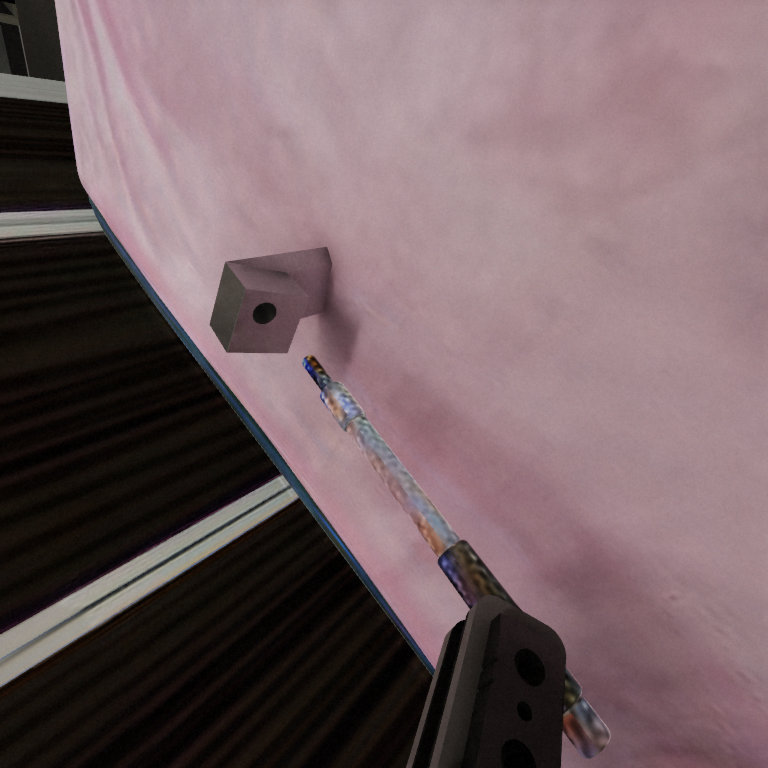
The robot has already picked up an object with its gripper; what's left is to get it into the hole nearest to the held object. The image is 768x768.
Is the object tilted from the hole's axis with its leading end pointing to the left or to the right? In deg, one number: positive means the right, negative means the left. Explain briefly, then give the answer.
Leading end at [307, 359]
50 mm back along its center line: [374, 449]
If it were straight, that would be at [376, 446]
The difference has a component of 2.5 px to the left
At about 2.96 px/mm, that's 2.5 / 2.96 = 0.8 mm
Its tail end leans asin(0.8 / 50) = 1° that way, so its leading end points to the right
Answer: 1
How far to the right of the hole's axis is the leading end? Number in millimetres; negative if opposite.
2.4
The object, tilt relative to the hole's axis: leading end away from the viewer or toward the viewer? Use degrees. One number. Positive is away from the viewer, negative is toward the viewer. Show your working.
If it were straight, the object would be seen about 48° from end-on
It's seen about 49° from end-on
Its tail end leans 49 - 48 = 1° away from the viewer, so its leading end points toward the viewer
Answer: -1
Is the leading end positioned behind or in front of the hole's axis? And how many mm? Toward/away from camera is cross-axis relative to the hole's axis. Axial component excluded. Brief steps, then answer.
Leading end at [307, 359], hole at [264, 313]
Gap along the axis ≈ 34.3 mm
Pushed straight in, it lands at [272, 315]
Its miss has a component of 6.0 px away from the viewer
Scale that way ≈ 1.79 px/mm
Offset = 6.0 / 1.79 = 3.4 mm
Answer: Behind, 3.4 mm
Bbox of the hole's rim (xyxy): [252, 302, 276, 324]
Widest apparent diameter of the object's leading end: 15 px
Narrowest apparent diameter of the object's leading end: 10 px
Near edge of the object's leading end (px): [304, 355]
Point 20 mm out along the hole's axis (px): [284, 338]
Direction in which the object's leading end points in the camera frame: [-0.56, -0.64, 0.53]
